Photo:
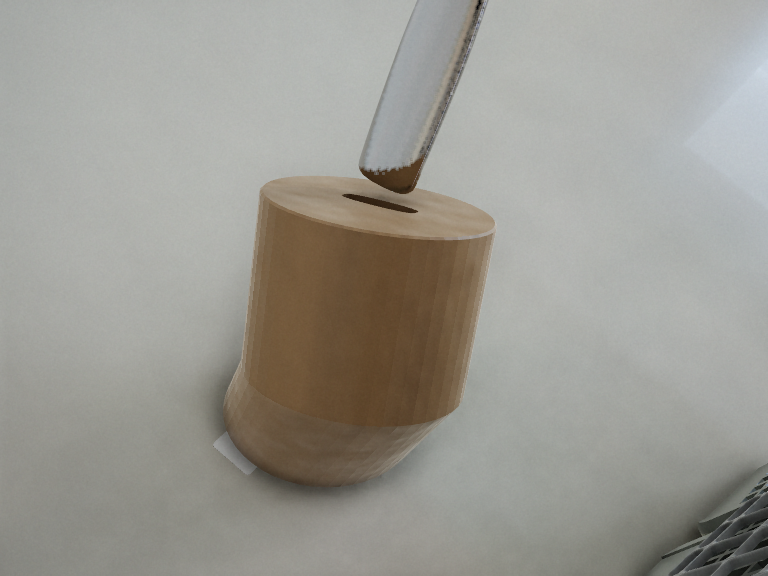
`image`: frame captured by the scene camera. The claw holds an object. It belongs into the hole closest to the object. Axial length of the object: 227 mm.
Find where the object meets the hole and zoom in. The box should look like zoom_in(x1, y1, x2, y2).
zoom_in(220, 0, 540, 320)
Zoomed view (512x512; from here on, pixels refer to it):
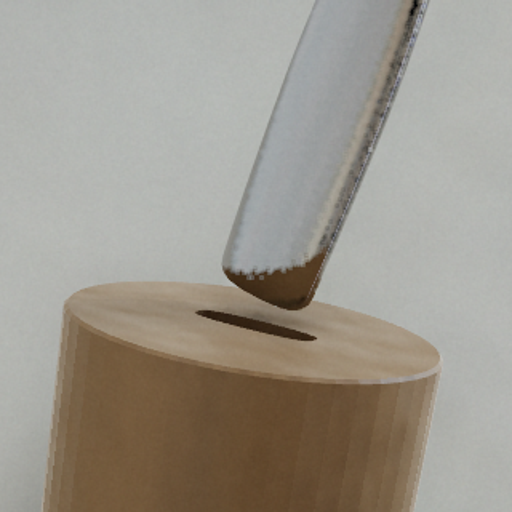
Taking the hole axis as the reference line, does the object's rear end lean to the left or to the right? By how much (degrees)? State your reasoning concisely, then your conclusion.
Leading end at (260, 294)
30 mm back along its center line: (321, 134)
If it were straight, that would be at (287, 122)
The difference has a component of 35.2 px to the right
At about 5.91 px/mm, that's 35.2 / 5.91 = 6.0 mm
Its rear end leans asin(6.0 / 30) = 12° that way, so its leading end points to the left
So: Right, 12°
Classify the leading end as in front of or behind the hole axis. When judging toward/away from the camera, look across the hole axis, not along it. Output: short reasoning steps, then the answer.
Leading end at (260, 294), hole at (255, 325)
Gap along the axis ≈ 3.5 mm
Pushed straight in, it lands at (257, 314)
Its miss has a component of 11.5 px away from the viewer
Scale that way ≈ 1.19 px/mm
Offset = 11.5 / 1.19 = 9.7 mm
So: Behind
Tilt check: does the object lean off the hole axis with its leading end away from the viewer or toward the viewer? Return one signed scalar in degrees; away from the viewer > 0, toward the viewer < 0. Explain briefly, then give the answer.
If it were straight, the object would be seen about 79° from end-on
It's seen about 73° from end-on
Its rear end leans 79 - 73 = 6° toward the viewer, so its leading end points away from the viewer
So: 6
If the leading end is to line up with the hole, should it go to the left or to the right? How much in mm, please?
Left, 0.1 mm
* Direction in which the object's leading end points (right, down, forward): [-0.34, 0.85, 0.40]
